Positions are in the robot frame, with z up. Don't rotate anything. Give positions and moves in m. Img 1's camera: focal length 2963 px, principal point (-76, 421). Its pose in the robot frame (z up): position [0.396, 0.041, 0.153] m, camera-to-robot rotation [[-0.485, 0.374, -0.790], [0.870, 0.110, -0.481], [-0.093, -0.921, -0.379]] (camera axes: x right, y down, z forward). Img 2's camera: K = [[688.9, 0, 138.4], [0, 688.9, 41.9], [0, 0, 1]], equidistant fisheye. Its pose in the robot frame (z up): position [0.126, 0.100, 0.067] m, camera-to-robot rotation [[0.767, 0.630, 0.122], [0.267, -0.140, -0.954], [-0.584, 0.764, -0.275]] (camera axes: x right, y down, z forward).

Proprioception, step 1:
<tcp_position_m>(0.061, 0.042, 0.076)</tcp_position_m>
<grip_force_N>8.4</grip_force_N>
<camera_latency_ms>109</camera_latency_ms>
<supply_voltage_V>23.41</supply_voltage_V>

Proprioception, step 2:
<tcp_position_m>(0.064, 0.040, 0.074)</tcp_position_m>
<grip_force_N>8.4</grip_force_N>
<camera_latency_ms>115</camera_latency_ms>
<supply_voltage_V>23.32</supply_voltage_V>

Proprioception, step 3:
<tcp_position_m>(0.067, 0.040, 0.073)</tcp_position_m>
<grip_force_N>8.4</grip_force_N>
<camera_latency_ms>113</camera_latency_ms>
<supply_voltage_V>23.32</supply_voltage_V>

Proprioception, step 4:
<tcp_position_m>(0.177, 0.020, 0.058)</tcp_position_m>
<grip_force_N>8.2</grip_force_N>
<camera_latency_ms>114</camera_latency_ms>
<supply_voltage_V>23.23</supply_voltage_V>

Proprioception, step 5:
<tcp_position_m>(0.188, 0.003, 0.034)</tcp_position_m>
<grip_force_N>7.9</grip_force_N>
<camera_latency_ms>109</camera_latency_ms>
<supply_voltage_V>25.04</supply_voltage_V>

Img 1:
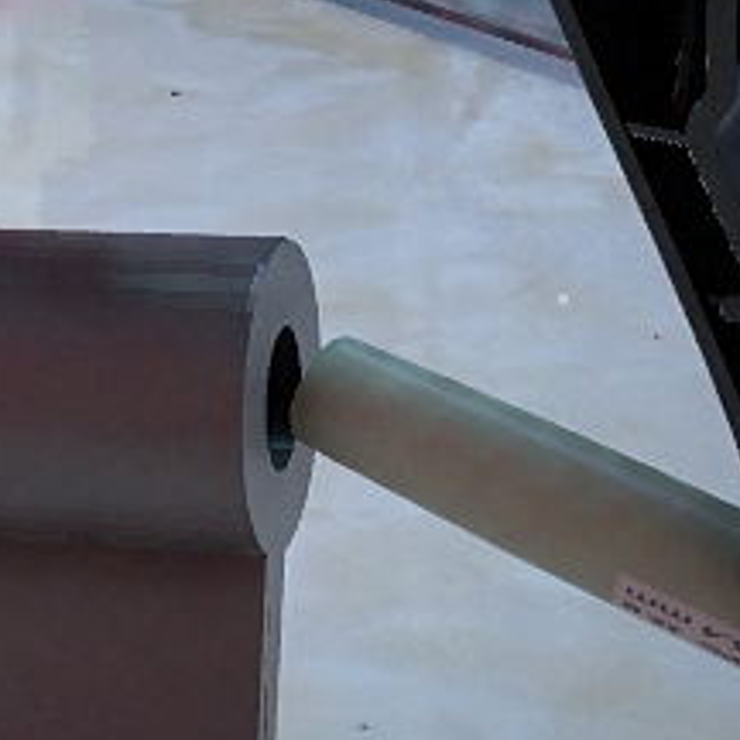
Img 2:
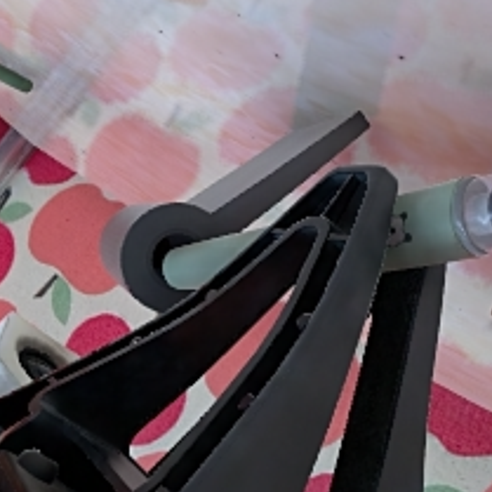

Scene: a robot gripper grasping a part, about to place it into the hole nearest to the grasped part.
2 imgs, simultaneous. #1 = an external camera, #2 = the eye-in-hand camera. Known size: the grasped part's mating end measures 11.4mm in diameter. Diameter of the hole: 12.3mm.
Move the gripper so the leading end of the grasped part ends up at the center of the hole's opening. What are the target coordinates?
(0.188, 0.000, 0.032)
